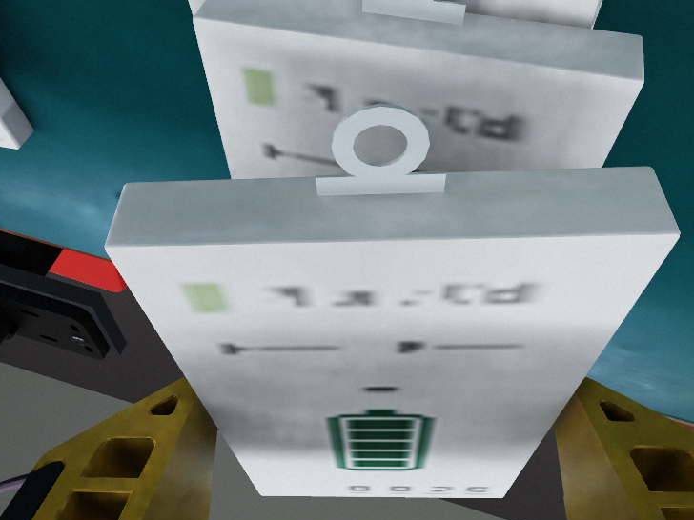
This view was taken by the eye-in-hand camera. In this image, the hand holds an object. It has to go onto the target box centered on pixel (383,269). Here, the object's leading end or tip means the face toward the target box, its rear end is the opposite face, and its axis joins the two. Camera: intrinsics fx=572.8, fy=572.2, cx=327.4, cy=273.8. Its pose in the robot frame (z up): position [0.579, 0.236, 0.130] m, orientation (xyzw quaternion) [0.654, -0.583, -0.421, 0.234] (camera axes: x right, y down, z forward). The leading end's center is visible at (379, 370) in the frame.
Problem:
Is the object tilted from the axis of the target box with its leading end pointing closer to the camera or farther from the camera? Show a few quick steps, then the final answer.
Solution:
Leading end at (379, 370)
10 mm back along its center line: (380, 409)
If it were straight, that would be at (369, 408)
The difference has a component of 0.6 px closer to the camera
At about 1.59 px/mm, that's 0.6 / 1.59 = 0.4 mm
Its rear end leans asin(0.4 / 10) = 2° that way, so its leading end points farther from the camera
=> farther
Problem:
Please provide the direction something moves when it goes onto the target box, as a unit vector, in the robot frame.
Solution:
[0.00, 0.00, -1.00]
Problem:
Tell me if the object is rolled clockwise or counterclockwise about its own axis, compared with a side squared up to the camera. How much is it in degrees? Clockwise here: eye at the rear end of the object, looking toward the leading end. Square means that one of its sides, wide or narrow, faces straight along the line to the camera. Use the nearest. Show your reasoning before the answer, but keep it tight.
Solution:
Across its leading end, its midline runs from (220, 371) to (544, 369)
Square to the camera, that would run from (220, 371) to (545, 368)
So it's rolled about 1° clockwise
=> 1° clockwise
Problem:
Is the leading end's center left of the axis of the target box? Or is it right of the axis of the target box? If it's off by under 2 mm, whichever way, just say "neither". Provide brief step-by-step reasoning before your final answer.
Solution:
Leading end at (379, 370), target box at (383, 269)
Gap along the axis ≈ 27.0 mm
Pushed straight on, it lands at (402, 280)
Its miss has a component of 21.2 px right
Scale that way ≈ 3.79 px/mm
Offset = 21.2 / 3.79 = 5.6 mm
=> right
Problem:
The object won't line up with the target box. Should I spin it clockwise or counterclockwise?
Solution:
Spin it 2° clockwise.
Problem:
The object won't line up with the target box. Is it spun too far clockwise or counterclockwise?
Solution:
It's spun 2° too far counterclockwise.
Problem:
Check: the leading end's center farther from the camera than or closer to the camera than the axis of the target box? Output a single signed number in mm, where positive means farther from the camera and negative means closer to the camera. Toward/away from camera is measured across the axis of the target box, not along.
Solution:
2.4
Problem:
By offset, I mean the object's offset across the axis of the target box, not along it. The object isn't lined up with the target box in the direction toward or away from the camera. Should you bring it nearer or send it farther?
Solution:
Nearer
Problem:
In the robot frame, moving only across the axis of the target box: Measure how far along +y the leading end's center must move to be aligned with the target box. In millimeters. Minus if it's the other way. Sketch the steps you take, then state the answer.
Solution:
Move right ≈ -5.6 mm, along [-0.09, -1.00, 0.00]
Move farther from the camera ≈ -2.4 mm, along [-1.00, 0.09, 0.00]
y: -5.6 × -1.0 + -2.4 × 0.09 = 5.4 mm
=> 5.4
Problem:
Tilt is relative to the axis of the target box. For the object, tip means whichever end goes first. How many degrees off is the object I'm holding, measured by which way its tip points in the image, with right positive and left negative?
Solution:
-14°
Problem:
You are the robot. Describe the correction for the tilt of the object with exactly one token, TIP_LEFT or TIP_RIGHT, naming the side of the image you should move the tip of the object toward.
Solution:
TIP_RIGHT
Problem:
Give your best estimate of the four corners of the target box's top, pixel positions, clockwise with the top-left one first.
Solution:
(187, 15), (649, 79), (485, 402), (271, 349)
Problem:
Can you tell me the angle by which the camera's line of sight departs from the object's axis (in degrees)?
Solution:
64
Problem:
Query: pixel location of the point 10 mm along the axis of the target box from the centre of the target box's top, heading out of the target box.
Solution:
(374, 300)
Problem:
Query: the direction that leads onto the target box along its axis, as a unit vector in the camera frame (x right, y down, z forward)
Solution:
[0.28, -0.80, 0.54]
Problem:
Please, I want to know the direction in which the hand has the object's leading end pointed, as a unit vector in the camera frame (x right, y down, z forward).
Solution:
[0.03, -0.82, 0.58]
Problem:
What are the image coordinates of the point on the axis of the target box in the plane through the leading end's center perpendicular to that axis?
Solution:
(357, 359)
